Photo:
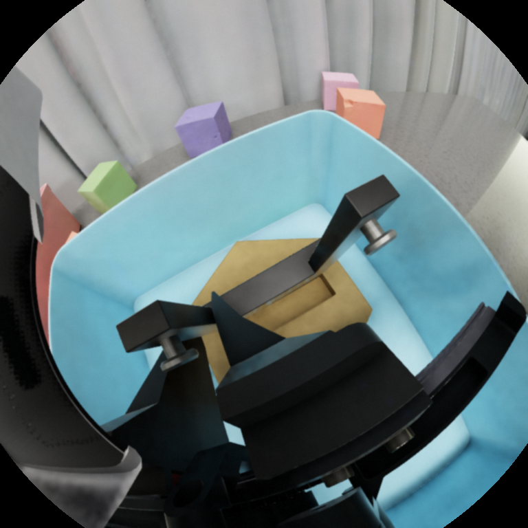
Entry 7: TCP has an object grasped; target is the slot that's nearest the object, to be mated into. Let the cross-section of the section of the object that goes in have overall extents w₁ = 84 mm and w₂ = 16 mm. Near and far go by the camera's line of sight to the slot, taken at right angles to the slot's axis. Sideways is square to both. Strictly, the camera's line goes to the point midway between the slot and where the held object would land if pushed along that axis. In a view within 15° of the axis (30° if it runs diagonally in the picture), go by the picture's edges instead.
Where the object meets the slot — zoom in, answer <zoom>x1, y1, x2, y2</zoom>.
<zoom>70, 80, 390, 400</zoom>
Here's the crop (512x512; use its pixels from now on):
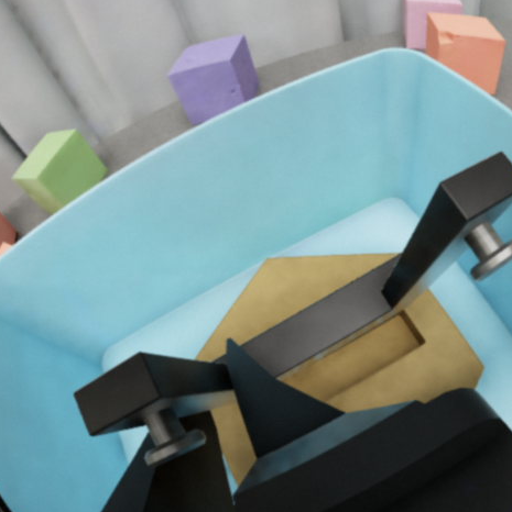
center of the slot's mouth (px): (330, 372)
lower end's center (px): (319, 338)
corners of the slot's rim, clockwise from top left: (234, 396), (401, 305), (426, 342), (253, 438)
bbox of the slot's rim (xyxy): [234, 305, 426, 438]
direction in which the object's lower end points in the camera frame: [0.06, 0.23, 0.97]
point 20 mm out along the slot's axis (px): (325, 360)
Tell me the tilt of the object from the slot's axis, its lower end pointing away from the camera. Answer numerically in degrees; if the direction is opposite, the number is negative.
13.6
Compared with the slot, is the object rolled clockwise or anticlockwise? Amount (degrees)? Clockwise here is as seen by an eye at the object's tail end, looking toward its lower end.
anticlockwise, 1.0°
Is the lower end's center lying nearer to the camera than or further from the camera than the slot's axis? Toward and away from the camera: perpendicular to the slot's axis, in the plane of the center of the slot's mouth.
further
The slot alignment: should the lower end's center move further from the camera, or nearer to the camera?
nearer
